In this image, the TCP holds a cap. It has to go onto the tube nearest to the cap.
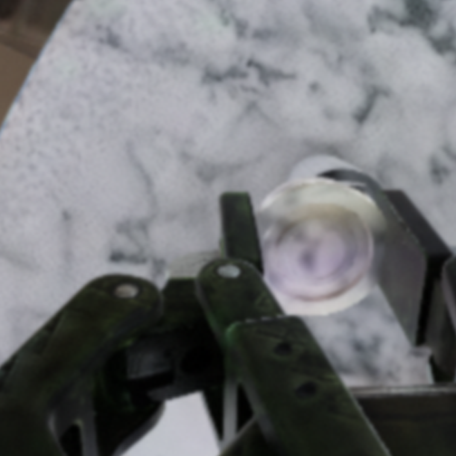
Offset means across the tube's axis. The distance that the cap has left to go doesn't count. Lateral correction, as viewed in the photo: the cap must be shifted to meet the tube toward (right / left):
Right
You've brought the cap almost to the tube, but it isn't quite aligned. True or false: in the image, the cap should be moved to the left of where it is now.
False
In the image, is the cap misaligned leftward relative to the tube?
Yes
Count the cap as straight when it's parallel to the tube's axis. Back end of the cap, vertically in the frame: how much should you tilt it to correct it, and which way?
19°, up
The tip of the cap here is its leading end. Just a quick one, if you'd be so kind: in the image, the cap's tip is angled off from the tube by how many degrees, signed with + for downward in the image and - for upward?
-19°
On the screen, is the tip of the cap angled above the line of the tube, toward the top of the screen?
Yes
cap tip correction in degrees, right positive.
5
